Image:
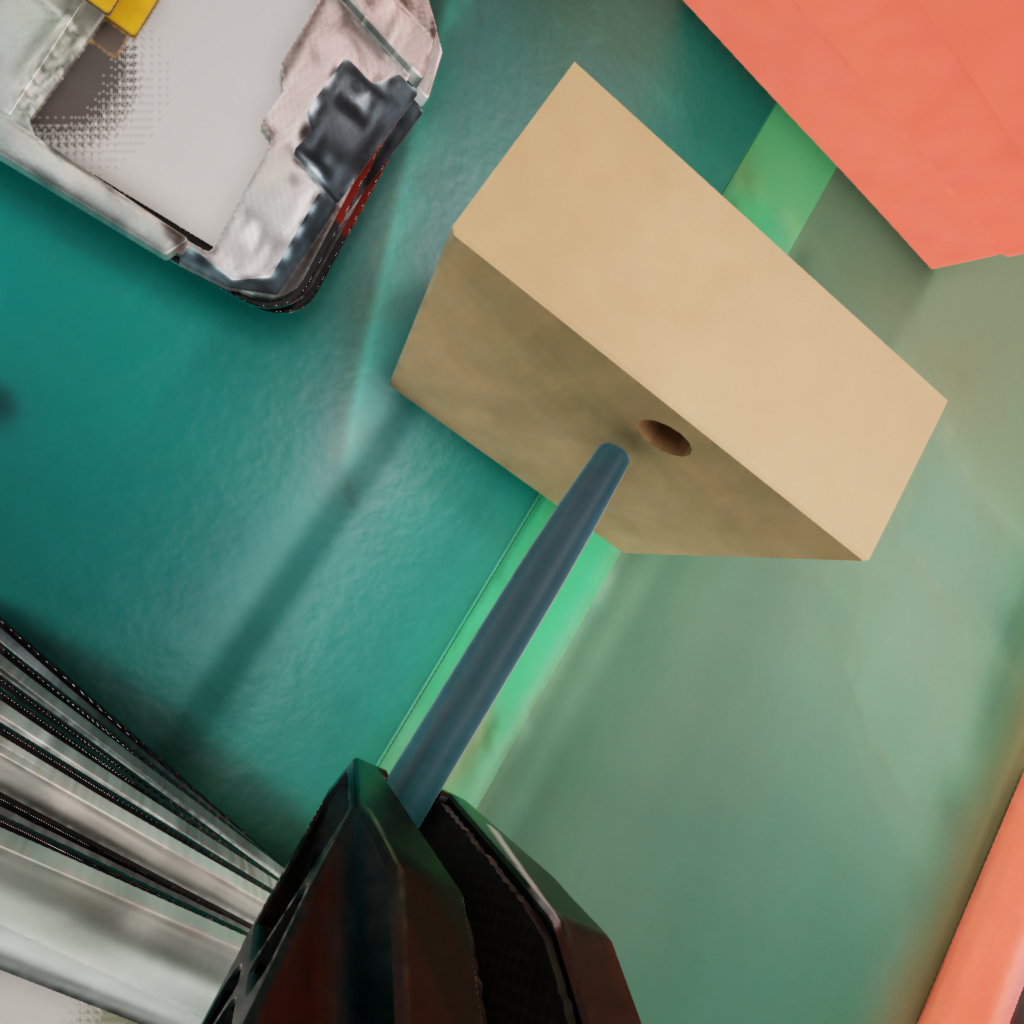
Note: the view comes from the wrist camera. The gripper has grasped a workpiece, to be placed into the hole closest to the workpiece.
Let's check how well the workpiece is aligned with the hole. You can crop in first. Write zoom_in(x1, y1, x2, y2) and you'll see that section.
zoom_in(420, 340, 720, 640)
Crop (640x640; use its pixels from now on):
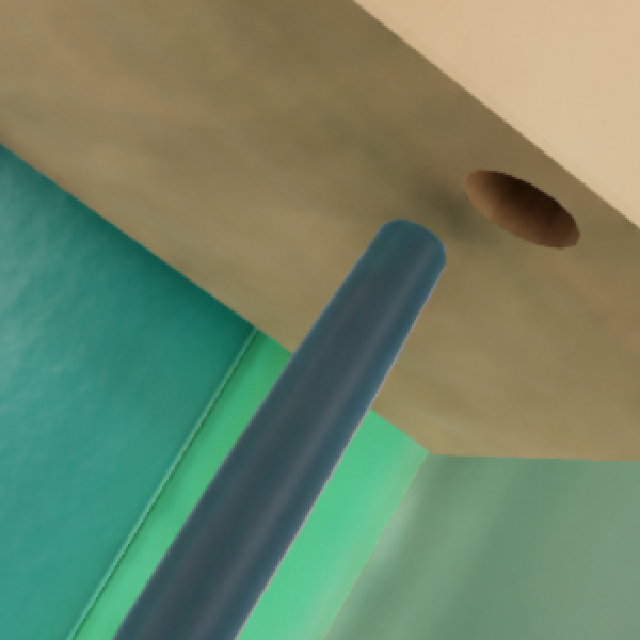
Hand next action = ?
Shift the workpiece 4.9 mm to the right and 4.2 mm toward the viewer. Then push it straight in.
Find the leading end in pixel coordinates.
(421, 232)
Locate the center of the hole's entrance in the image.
(520, 210)
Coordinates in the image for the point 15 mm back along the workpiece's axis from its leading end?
(310, 415)
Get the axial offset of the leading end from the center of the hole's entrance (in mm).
3.2
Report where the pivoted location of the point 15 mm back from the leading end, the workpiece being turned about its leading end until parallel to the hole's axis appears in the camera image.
(308, 415)
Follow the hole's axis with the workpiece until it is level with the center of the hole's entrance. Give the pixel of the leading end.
(444, 195)
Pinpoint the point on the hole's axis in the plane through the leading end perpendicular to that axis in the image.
(496, 249)
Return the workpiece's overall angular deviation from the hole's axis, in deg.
0.5
